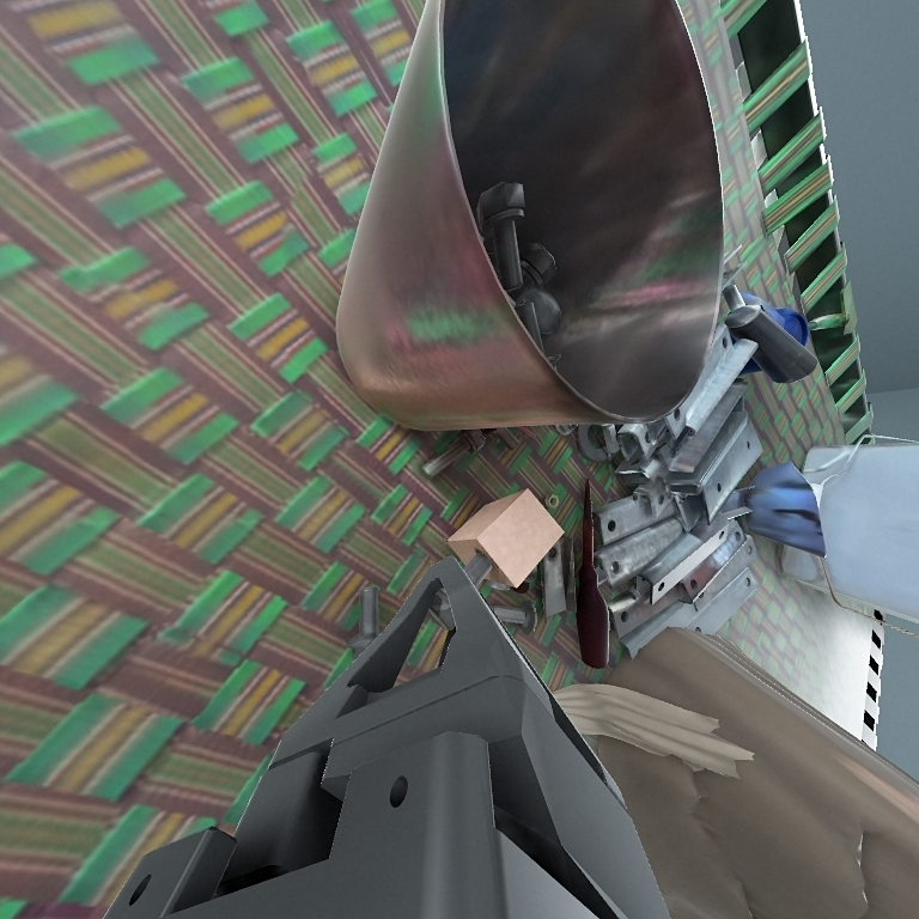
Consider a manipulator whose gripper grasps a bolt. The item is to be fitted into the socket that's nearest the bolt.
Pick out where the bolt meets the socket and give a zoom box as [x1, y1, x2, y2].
[410, 510, 530, 630]
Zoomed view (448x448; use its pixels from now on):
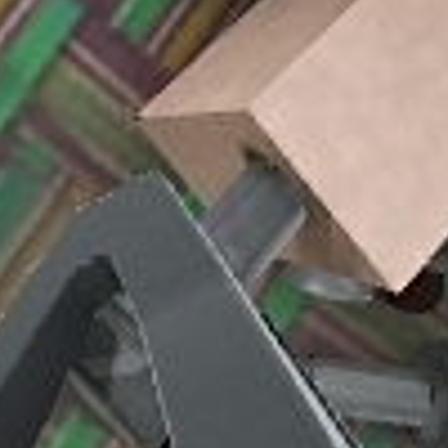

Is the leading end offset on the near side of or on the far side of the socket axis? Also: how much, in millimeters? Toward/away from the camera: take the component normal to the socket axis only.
Unclear from this view: probably between 14.0 mm to the near side and 3.0 mm to the near side. A closer look or another angle would help.

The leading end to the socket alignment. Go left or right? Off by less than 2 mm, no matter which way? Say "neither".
neither

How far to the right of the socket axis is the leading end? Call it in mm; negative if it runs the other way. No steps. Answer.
0.9

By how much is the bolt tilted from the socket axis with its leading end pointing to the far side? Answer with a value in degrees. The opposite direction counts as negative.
4

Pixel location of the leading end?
[281, 184]

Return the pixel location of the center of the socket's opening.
[275, 182]

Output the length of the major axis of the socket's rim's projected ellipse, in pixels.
95 px

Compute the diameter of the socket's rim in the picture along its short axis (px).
22 px

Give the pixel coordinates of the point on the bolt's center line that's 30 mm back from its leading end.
[131, 363]

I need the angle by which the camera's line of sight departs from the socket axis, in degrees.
76 deg

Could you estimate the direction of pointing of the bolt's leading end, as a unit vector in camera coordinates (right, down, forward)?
[0.67, -0.57, 0.48]

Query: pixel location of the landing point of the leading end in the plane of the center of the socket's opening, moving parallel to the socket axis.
[289, 177]

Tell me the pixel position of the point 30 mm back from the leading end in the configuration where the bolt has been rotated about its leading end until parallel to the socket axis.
[120, 352]

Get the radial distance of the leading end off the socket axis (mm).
7.7 mm
